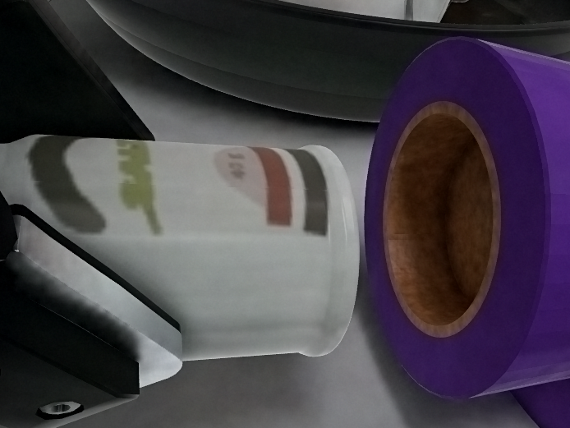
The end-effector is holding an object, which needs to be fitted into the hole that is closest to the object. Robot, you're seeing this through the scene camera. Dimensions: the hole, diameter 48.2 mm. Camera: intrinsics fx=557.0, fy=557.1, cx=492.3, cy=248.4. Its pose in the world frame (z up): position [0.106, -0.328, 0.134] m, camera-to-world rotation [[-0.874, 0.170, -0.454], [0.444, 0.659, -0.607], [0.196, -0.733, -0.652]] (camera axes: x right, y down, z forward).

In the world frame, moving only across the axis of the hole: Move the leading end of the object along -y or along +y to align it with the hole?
+y
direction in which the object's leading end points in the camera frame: [0.80, -0.01, 0.60]
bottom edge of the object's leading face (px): (319, 353)

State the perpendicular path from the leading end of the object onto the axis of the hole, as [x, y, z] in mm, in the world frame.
[-2.1, 1.3, 9.8]

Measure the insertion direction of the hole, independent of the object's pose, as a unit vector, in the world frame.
[-0.98, 0.00, -0.21]

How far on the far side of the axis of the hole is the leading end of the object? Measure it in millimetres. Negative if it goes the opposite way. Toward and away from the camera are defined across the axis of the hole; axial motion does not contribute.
7.4

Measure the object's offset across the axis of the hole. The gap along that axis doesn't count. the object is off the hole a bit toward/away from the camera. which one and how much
away, 7.4 mm
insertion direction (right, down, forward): [0.81, -0.01, 0.58]
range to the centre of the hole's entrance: 12.9 cm
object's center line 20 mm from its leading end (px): (218, 251)
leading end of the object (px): (319, 250)
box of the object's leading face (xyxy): [288, 146, 361, 355]

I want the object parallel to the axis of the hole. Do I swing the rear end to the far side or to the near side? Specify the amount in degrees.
far side, 1°

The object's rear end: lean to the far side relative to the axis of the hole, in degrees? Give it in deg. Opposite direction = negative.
-1
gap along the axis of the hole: 23.4 mm
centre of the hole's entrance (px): (431, 220)

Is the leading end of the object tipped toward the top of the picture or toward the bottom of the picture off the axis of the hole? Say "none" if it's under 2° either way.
none

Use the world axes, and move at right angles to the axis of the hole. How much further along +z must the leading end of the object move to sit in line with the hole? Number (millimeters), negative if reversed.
9.8
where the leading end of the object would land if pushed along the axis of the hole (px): (416, 249)
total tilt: 1°
